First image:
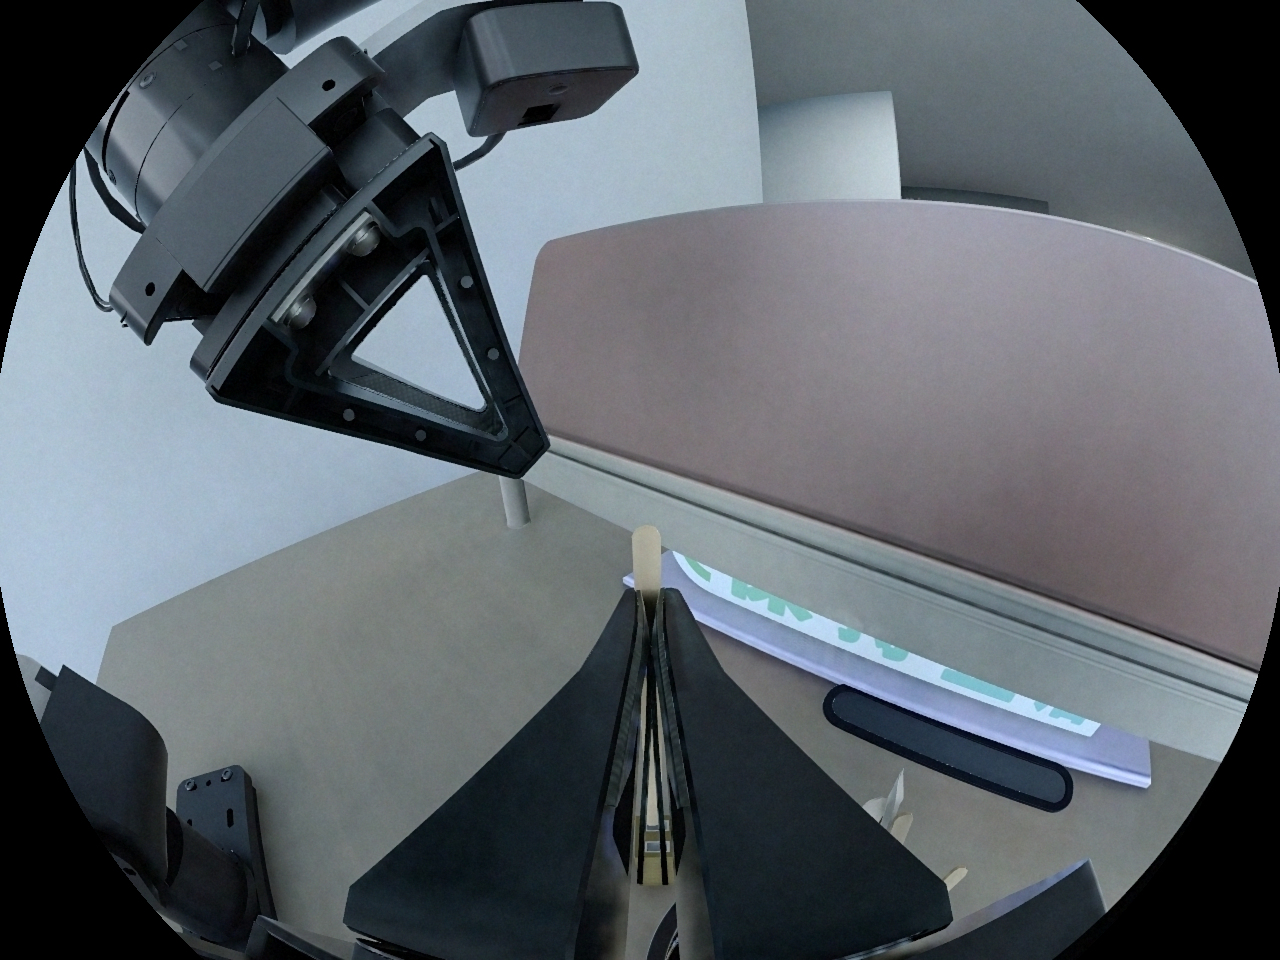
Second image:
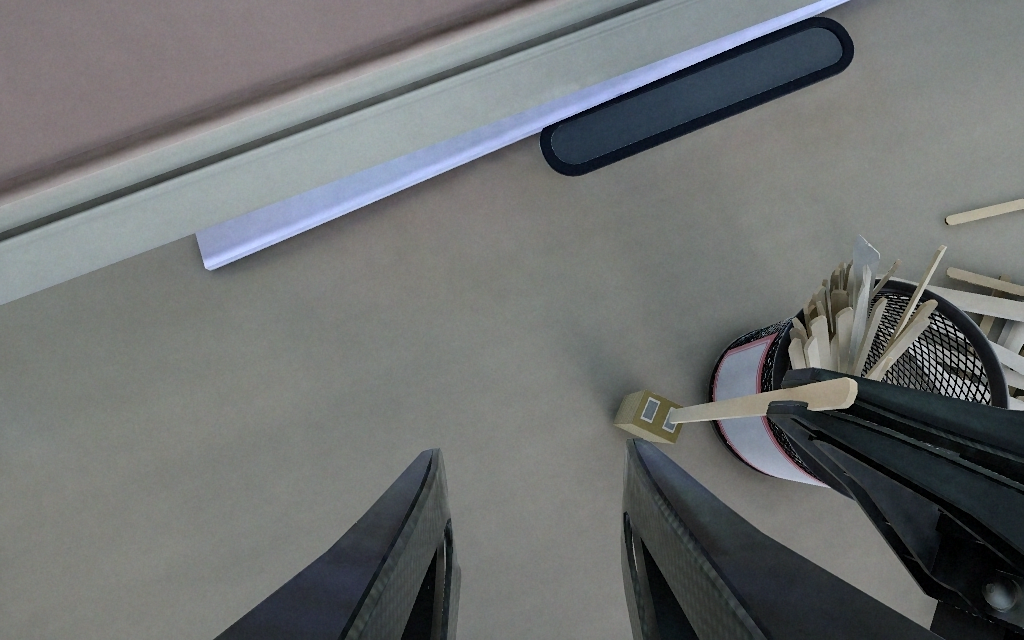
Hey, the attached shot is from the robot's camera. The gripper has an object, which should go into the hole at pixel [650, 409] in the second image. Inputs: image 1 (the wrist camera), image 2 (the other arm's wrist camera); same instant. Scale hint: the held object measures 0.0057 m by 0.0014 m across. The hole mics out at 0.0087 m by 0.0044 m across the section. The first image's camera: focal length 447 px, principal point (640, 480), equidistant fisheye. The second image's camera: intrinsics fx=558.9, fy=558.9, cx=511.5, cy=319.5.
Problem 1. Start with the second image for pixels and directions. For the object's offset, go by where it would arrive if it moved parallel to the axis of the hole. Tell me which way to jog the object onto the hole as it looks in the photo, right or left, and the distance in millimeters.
Left, 5.0 millimeters
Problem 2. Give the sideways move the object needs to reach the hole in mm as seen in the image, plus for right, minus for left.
-5.0 mm
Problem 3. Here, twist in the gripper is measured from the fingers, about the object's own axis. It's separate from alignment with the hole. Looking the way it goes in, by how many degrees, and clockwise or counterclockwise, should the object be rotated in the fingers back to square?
It should be rotated 8.1° clockwise back to square.
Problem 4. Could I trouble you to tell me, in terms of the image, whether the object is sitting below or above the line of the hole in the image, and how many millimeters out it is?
Below, 3.4 mm
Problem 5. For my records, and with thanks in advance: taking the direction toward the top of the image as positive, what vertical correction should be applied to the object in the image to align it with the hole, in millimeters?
+3.4 mm
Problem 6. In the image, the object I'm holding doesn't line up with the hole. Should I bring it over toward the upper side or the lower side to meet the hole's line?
upper
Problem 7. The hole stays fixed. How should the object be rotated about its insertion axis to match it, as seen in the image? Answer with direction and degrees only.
clockwise 8.1 degrees
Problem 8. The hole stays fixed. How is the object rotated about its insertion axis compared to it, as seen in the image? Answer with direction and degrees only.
counterclockwise 8.1 degrees
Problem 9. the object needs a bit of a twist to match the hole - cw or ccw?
cw
